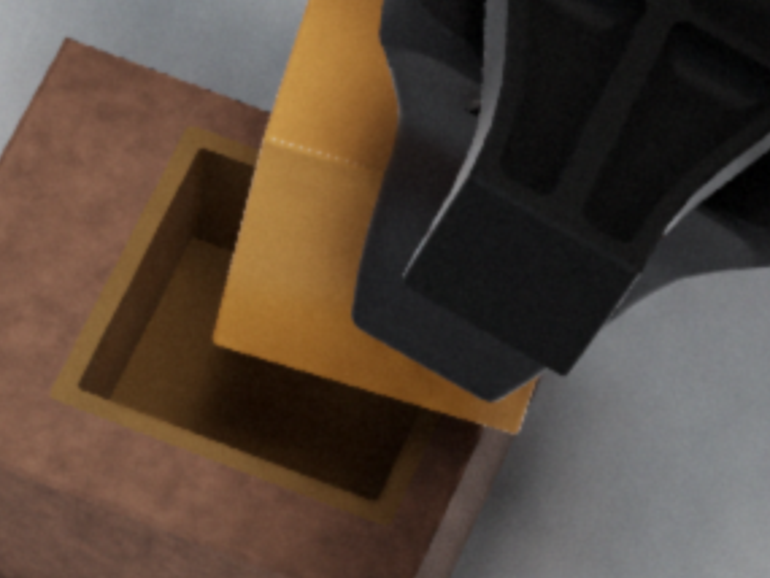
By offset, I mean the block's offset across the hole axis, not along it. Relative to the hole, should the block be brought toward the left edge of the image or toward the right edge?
It should be brought toward the left edge.
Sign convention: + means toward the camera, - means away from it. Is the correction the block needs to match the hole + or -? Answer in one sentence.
The correction is +.
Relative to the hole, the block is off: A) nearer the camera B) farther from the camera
B
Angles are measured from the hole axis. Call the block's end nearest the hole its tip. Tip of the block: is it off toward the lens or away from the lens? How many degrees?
Toward the lens, 6°
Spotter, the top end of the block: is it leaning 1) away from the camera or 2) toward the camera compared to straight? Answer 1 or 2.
1
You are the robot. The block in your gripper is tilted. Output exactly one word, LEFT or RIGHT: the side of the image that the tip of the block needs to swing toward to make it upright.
RIGHT
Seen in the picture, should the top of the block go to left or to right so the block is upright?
left
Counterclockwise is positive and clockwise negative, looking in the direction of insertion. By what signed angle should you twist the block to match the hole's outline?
-8°
